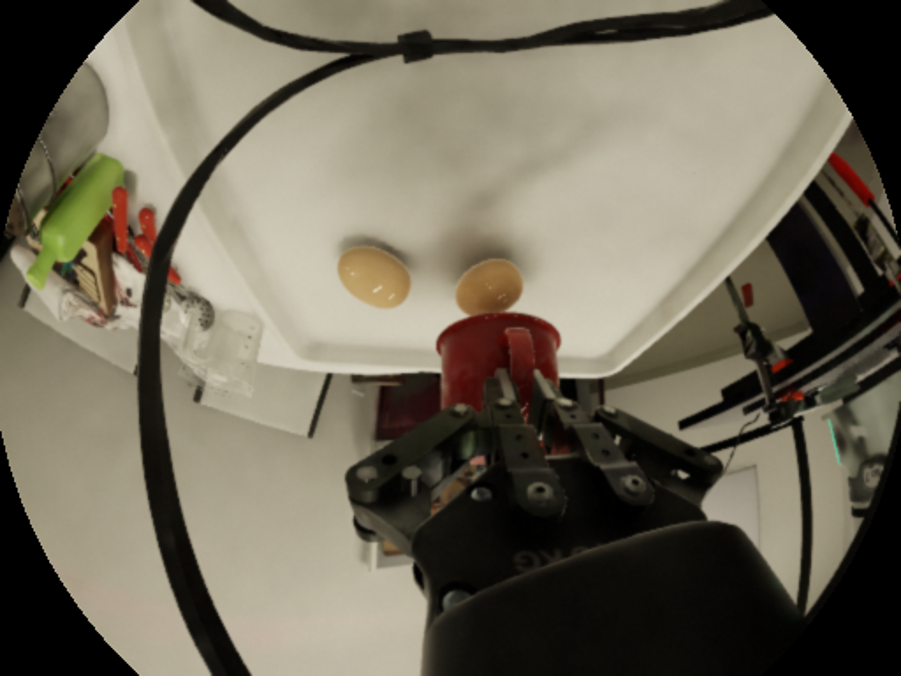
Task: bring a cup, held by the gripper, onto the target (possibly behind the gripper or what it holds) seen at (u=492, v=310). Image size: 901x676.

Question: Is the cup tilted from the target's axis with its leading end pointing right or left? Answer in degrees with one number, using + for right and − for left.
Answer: -0.2
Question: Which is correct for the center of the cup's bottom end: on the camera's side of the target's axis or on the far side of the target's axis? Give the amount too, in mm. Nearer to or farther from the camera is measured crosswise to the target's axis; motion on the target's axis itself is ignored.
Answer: Hard to tell from this view: probably between 2 mm to the camera's side and 9 mm to the far side. A closer look or another angle would help.
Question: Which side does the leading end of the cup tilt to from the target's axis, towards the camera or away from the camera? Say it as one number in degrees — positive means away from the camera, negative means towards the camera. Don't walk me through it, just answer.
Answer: 0.6
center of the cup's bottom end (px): (498, 343)
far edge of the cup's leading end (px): (498, 368)
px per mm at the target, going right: 1.3
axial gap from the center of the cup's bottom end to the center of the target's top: 29 mm
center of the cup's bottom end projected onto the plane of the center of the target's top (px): (496, 311)
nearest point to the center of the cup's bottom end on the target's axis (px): (493, 343)
